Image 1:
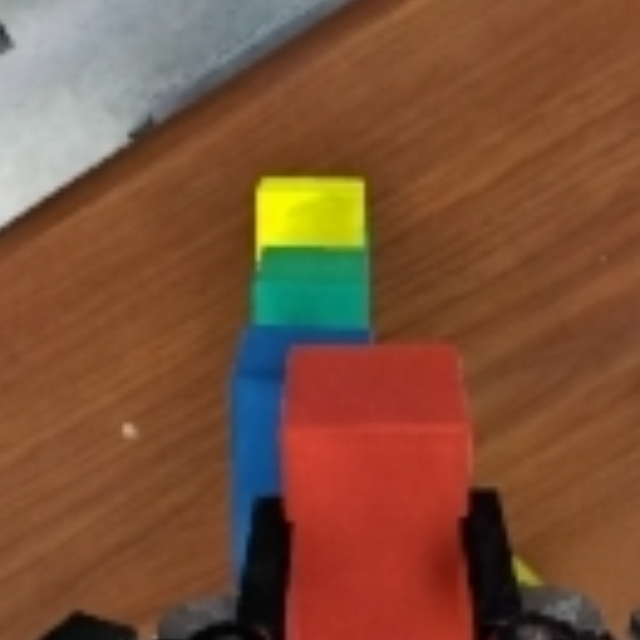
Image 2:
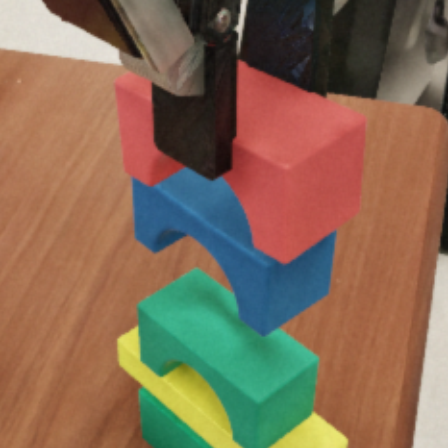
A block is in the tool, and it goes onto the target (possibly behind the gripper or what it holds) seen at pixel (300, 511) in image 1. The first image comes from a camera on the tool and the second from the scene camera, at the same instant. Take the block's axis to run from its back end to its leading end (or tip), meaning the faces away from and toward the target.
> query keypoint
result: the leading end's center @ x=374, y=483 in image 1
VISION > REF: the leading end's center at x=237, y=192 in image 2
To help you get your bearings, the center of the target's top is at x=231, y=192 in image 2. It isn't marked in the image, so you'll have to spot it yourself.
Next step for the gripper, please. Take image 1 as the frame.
Tilt the block's back end 3° nearer to the camera, pivoting on its leading end. Twist it 3° clockwise, as seen from its back end. Shift the block 14.3 mm to the left and 17.7 mm further from the camera. Then slide it straight on.
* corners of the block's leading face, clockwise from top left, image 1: x=288, y=342, x=456, y=339, x=449, y=603, x=302, y=606
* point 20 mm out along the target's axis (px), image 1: x=295, y=565
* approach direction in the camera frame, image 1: [0.03, -0.26, 0.97]
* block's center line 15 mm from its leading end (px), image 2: x=236, y=145
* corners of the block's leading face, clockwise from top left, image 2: x=122, y=172, x=197, y=129, x=362, y=213, x=285, y=267
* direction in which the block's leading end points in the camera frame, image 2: [0.04, 0.76, 0.65]
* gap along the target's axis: 17.7 mm
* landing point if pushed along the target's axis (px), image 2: x=236, y=242
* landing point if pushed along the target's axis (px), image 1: x=373, y=439
